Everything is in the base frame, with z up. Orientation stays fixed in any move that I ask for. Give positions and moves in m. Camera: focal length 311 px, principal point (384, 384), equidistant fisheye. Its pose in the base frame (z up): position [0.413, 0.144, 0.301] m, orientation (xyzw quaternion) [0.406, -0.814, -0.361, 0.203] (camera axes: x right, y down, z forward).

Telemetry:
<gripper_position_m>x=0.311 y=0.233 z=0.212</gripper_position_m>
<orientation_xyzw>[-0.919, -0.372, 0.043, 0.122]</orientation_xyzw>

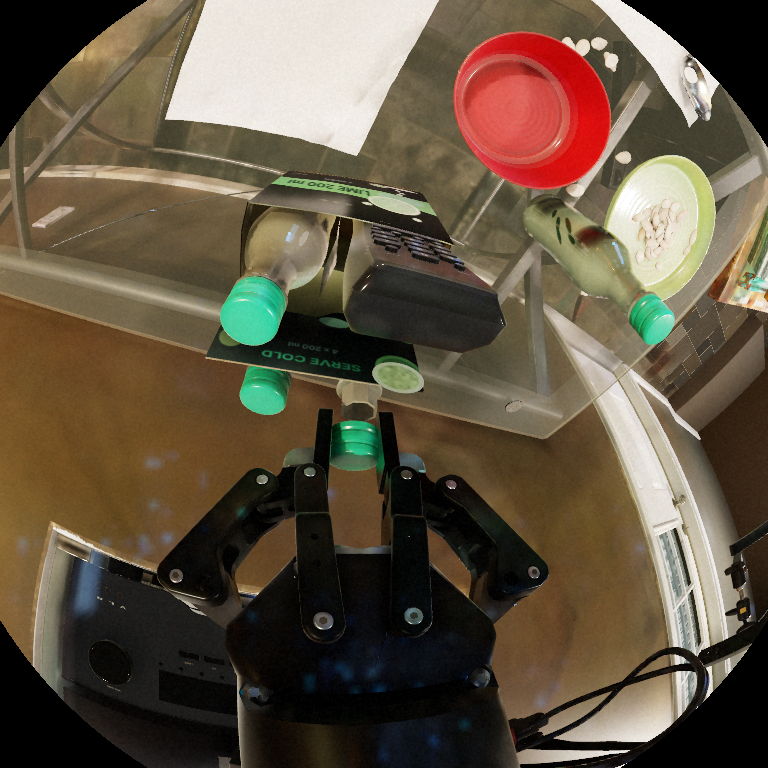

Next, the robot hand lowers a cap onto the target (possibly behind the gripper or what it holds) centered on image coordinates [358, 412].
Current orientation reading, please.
[-0.919, -0.372, 0.043, 0.122]

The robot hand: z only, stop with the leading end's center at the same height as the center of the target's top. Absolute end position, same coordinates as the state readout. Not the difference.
x=0.311 y=0.233 z=0.198
